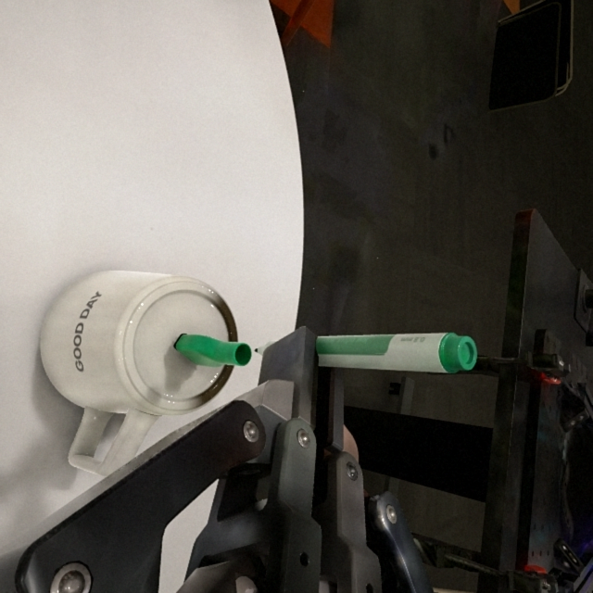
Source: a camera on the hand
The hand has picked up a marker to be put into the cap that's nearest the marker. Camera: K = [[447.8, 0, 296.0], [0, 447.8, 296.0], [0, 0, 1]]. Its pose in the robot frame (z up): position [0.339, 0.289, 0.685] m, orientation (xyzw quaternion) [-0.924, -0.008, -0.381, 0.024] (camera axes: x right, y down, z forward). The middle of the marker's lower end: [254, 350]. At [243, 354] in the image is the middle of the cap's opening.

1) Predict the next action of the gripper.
Swing the marker's tail end 7.4 degrees further from the camera, pivoting on its leading end. Shift the marker 2 mm toward the bottom of the picture and 6 mm further from the camera. Then push it straight in.

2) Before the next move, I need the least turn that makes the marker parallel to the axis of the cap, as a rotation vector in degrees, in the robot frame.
[3, 7, 0]

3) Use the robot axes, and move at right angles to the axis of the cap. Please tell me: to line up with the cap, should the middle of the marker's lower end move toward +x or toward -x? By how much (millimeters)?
6 mm +x

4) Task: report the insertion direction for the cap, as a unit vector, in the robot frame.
[0.00, 0.00, -1.00]
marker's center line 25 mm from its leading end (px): [288, 350]
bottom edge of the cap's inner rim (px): [242, 364]
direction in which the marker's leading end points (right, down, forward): [-0.61, 0.09, 0.79]
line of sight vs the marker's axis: 32.2 degrees
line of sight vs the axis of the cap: 38.2 degrees
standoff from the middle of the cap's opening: 15 mm
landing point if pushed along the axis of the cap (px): [232, 348]
